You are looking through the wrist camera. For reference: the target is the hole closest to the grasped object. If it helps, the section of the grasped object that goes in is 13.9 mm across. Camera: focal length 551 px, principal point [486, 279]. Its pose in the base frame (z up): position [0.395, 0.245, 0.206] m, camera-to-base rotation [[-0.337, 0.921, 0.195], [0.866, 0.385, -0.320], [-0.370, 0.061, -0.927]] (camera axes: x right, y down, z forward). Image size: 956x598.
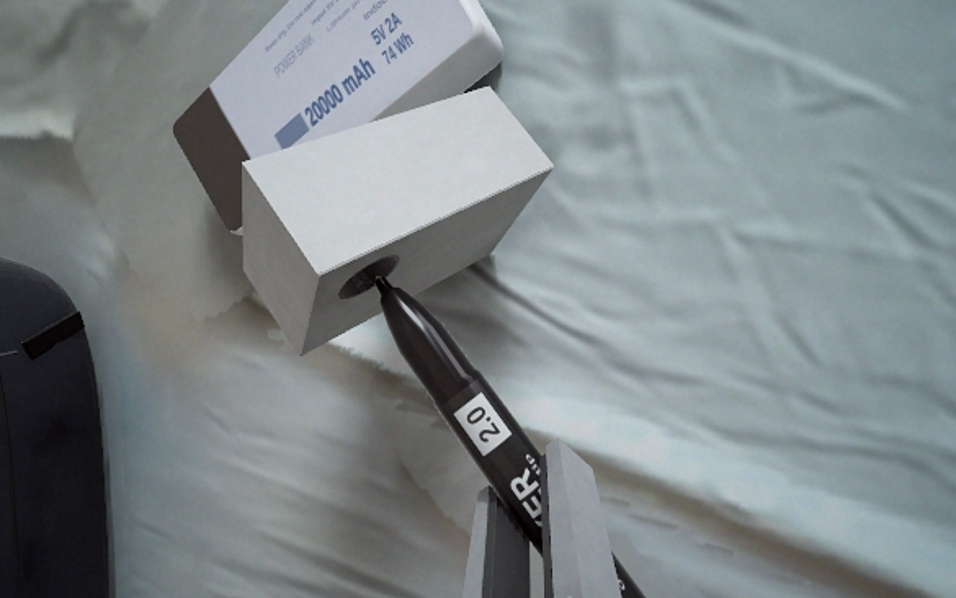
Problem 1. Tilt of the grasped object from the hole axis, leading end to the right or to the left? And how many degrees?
Left, 1°
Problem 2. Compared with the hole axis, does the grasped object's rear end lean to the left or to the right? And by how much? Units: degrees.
Right, 1°
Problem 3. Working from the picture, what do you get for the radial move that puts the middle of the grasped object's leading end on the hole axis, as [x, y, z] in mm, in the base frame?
[1.4, -0.8, 0.7]
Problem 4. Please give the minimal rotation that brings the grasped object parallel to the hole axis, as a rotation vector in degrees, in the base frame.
[0, 0, -1]
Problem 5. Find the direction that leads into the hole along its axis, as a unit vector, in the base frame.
[-0.49, -0.87, 0.00]
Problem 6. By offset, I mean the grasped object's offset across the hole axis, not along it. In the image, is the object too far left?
No
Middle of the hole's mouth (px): [369, 277]
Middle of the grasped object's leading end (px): [376, 275]
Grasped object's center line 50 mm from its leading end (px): [484, 425]
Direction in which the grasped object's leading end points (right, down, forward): [-0.60, -0.78, 0.18]
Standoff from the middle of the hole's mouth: 0.7 mm
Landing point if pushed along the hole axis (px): [374, 273]
